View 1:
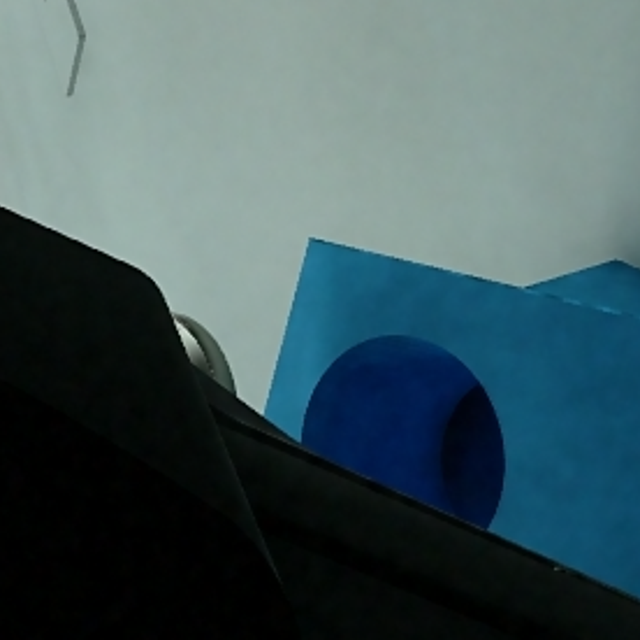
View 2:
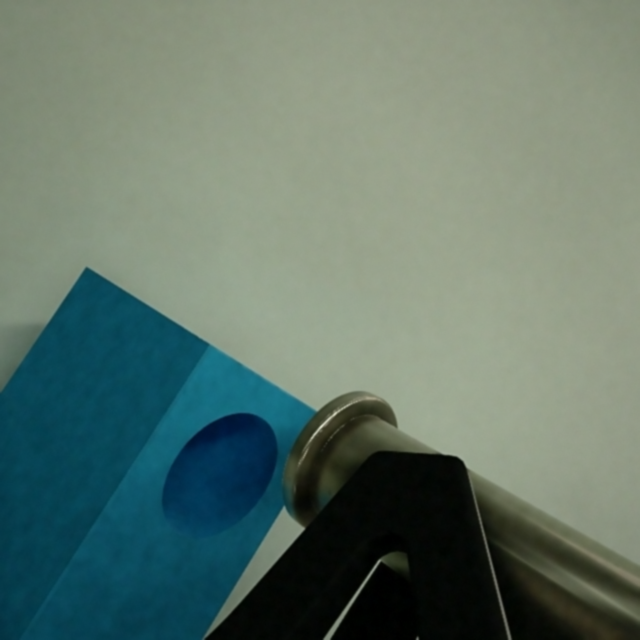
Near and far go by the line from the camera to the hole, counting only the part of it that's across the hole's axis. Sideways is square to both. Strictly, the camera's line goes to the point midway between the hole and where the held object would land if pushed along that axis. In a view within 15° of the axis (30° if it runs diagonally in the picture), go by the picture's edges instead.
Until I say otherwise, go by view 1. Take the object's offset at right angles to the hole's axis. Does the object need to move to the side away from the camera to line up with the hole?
No
